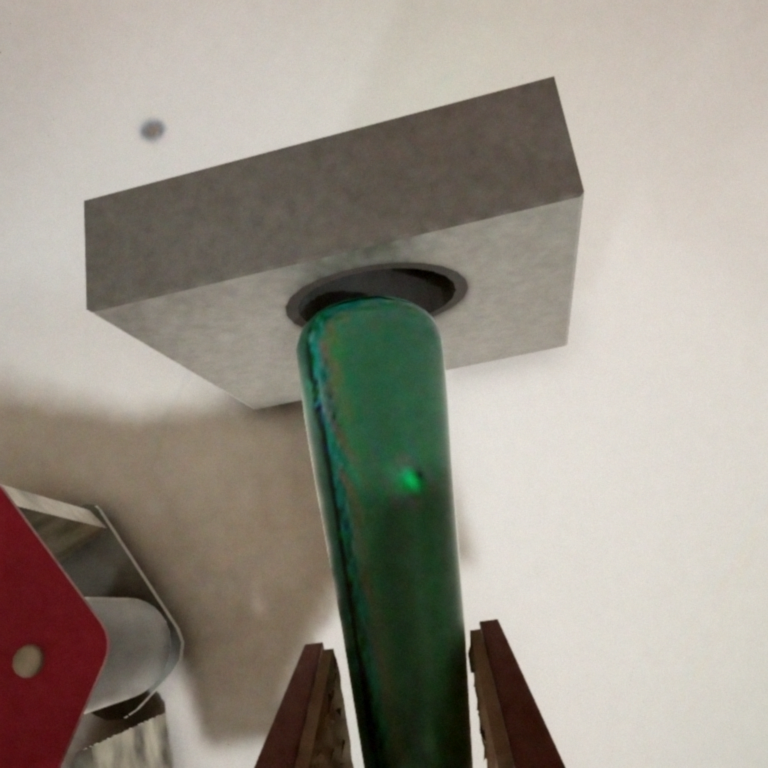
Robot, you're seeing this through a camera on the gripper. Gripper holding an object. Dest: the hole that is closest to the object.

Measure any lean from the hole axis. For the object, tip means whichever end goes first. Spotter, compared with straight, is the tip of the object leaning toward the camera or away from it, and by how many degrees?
Away from the camera, 12°

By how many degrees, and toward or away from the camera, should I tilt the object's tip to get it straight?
12 degrees, toward the camera.

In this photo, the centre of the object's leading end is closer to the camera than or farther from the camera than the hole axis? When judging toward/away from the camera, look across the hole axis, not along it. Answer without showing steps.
Farther

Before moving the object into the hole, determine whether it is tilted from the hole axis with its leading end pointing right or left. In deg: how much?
1° right
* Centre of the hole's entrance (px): [377, 301]
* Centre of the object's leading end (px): [366, 326]
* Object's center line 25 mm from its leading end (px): [379, 426]
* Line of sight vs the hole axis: 66°
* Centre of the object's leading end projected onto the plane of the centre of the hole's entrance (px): [364, 307]
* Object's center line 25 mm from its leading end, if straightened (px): [383, 434]
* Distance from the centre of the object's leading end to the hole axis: 4 mm
